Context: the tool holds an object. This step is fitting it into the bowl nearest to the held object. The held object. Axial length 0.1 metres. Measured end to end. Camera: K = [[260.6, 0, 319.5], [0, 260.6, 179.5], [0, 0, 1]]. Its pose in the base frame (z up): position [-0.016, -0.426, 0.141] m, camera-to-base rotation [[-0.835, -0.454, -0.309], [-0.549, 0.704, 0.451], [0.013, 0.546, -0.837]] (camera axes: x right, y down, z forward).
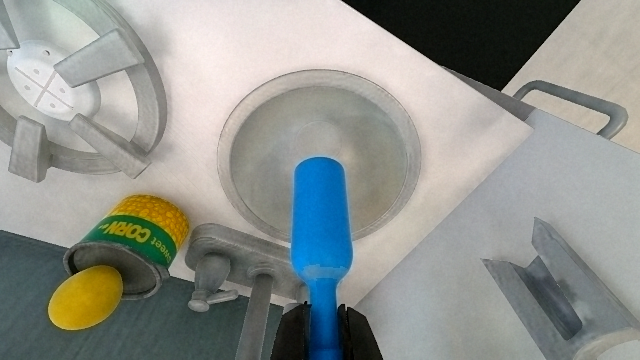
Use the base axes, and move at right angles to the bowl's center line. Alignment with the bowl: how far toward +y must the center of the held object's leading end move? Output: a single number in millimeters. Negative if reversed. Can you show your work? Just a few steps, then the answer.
Move to the right ≈ 0.1 mm, along [-0.83, -0.56, 0.00]
Move away from the viewer ≈ 29.3 mm, along [-0.56, 0.83, 0.00]
y: 0.1 × -0.56 + 29.3 × 0.83 = 24.3 mm
So: 24.3
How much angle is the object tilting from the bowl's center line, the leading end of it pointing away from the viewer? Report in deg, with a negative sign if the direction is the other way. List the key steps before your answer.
Leading end at [319, 171]
50 mm back along its center line: [321, 248]
If it were straight, that would be at [320, 226]
The difference has a component of 26.4 px away from the viewer
At about 1.46 px/mm, that's 26.4 / 1.46 = 18.1 mm
Its rear end leans asin(18.1 / 50) = 21° that way, so its leading end points toward the viewer
So: -21
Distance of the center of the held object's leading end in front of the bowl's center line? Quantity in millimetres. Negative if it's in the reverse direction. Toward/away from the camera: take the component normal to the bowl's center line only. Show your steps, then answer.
Leading end at [319, 171], bowl at [319, 177]
Gap along the axis ≈ 39.3 mm
Pushed straight in, it lands at [318, 144]
Its miss has a component of 32.8 px toward the viewer
Scale that way ≈ 1.12 px/mm
Offset = 32.8 / 1.12 = 29.3 mm
So: 29.3
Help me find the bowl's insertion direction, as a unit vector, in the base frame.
[0.00, 0.00, -1.00]
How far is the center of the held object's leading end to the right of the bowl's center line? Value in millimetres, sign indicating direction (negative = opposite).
-0.1
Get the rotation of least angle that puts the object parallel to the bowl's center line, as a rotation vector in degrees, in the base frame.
[17, 12, 0]
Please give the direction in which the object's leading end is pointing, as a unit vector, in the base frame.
[0.21, -0.29, -0.93]
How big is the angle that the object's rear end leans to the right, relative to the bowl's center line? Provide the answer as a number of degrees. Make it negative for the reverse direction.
0
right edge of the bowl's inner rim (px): [406, 175]
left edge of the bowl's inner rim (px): [232, 178]
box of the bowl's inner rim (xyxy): [230, 87, 406, 239]
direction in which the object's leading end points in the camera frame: [-0.03, -0.81, 0.58]
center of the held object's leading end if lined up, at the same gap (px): [320, 207]
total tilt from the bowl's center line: 21 degrees
